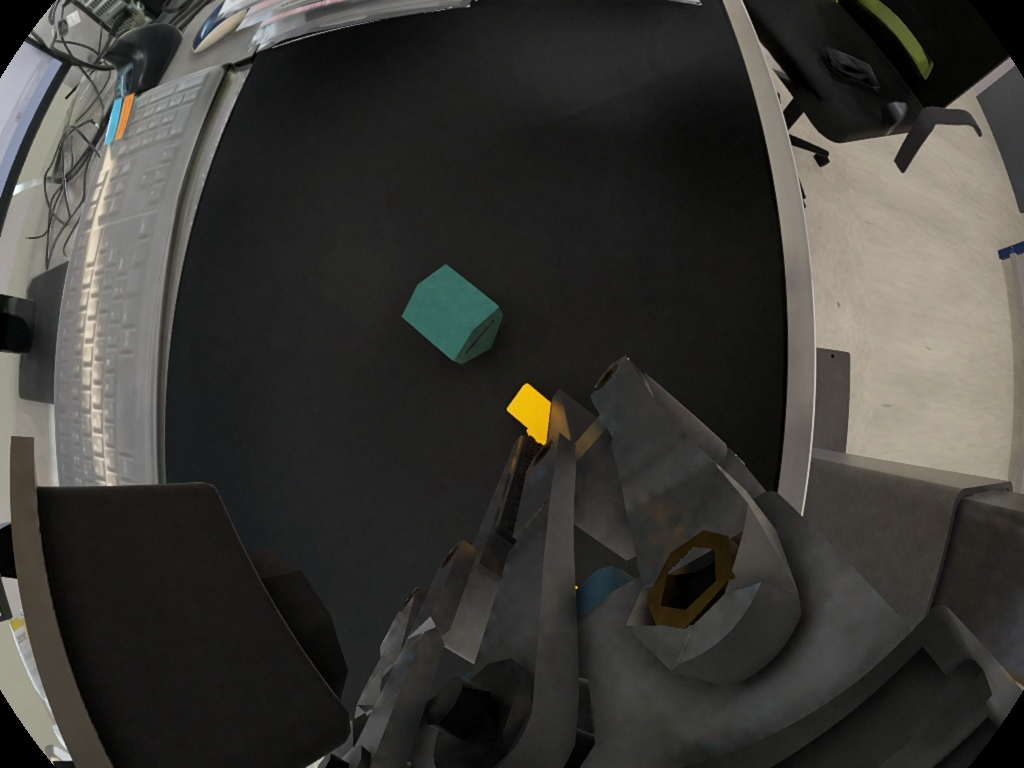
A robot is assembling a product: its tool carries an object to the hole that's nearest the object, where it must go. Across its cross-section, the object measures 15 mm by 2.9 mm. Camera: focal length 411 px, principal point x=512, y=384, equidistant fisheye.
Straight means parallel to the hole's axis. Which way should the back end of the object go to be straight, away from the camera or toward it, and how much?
Away from the camera, 3 degrees.
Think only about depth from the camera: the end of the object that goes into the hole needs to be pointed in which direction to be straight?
Toward the camera
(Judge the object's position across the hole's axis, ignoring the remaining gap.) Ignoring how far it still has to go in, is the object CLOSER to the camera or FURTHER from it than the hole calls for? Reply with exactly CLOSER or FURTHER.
FURTHER
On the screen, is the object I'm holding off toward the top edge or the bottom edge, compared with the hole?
bottom
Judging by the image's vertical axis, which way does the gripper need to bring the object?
Up
